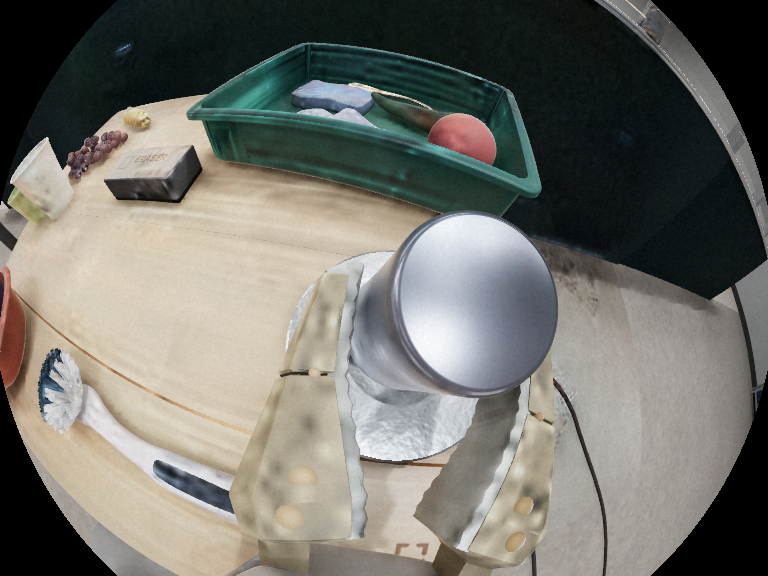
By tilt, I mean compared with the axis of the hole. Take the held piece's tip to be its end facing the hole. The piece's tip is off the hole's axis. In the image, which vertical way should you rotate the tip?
Down

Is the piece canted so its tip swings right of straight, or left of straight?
Right

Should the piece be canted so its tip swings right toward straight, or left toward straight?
Left

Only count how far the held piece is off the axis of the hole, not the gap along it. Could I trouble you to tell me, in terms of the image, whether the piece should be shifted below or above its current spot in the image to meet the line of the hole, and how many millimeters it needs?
Below, 8.0 mm

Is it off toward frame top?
Yes

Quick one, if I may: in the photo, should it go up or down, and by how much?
Down, 8.0 mm
